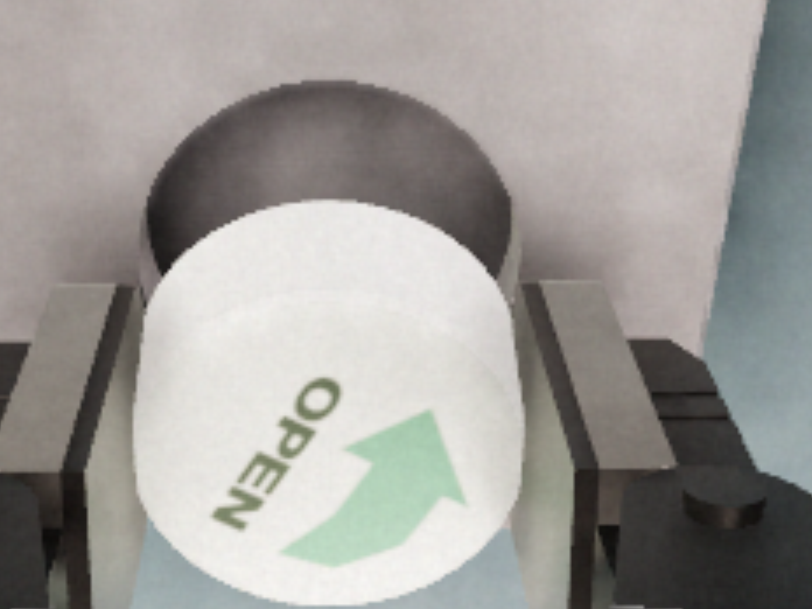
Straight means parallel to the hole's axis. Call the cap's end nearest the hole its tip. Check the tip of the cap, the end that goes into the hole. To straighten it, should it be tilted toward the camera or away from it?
Away from it
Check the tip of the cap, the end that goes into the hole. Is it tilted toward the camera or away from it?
Toward the camera
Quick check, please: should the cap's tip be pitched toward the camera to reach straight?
No
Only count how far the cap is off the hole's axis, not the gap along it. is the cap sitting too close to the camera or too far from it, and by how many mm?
too far from the camera, 6.2 mm
